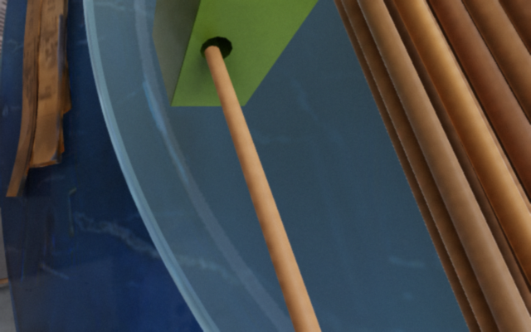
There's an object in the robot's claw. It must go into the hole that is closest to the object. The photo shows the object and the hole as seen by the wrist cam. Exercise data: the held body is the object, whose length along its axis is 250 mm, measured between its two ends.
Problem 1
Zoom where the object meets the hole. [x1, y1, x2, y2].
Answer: [140, 0, 280, 140]
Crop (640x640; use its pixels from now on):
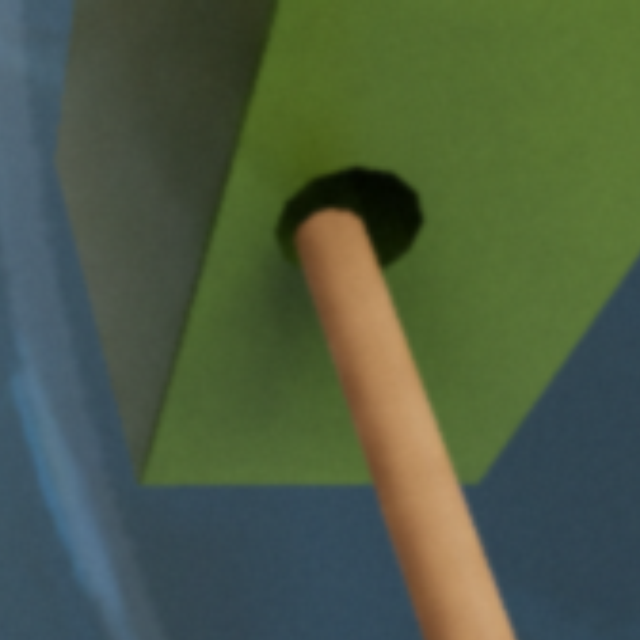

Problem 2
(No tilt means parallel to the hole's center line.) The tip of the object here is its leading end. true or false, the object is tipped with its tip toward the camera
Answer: true

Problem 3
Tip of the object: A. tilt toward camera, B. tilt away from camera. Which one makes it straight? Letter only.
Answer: B

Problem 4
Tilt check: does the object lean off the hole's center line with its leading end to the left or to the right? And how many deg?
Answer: left, 1 degree
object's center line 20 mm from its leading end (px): (408, 465)

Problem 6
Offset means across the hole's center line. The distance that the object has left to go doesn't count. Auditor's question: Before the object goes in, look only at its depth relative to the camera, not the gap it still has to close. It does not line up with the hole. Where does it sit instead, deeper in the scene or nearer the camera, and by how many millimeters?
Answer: Nearer the camera, 3 mm
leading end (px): (326, 228)
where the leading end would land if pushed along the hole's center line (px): (320, 207)
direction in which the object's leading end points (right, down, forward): [-0.33, -0.92, 0.22]
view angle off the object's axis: 50 degrees
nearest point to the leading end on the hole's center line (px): (357, 247)
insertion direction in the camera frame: [-0.31, -0.92, 0.25]
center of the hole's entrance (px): (350, 227)
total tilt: 2 degrees
